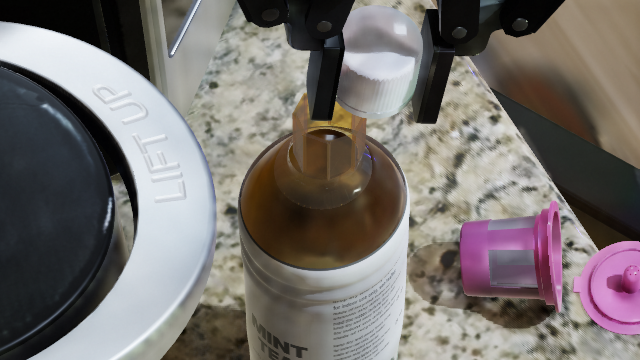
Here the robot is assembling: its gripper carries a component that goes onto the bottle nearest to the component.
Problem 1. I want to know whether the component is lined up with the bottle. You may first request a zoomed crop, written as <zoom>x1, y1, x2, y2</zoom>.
<zoom>240, 0, 530, 290</zoom>
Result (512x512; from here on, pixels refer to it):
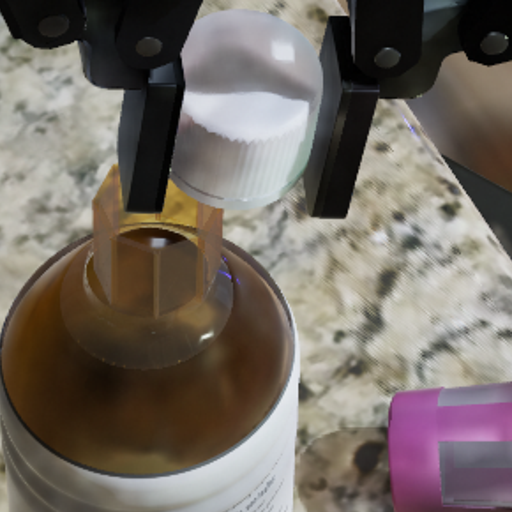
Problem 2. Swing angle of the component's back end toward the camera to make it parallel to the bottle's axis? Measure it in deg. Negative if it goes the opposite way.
-5
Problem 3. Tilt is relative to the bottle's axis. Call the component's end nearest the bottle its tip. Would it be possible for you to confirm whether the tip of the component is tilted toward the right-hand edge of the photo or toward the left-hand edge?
It is tilted toward the left-hand edge.
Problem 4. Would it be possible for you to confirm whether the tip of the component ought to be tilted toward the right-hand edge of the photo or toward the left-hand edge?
It ought to be tilted toward the right-hand edge.
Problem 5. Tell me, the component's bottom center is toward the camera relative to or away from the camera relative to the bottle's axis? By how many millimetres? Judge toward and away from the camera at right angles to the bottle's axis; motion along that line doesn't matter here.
7.1 mm away
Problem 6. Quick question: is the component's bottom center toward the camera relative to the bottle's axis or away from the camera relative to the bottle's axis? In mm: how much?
7.1 mm away
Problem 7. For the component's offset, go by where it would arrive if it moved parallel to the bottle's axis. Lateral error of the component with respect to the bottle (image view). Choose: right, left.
Right
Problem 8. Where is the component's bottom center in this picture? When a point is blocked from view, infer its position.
(232, 143)
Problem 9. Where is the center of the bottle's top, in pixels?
(158, 201)
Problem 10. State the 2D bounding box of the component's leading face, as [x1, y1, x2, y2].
[155, 78, 309, 210]
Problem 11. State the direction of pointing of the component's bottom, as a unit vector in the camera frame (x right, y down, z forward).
[-0.06, 0.49, 0.87]
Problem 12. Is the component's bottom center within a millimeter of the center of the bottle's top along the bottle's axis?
No
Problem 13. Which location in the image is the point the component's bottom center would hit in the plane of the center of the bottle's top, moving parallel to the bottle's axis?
(231, 174)
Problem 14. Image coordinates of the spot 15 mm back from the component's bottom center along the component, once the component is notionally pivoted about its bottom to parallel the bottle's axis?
(234, 94)
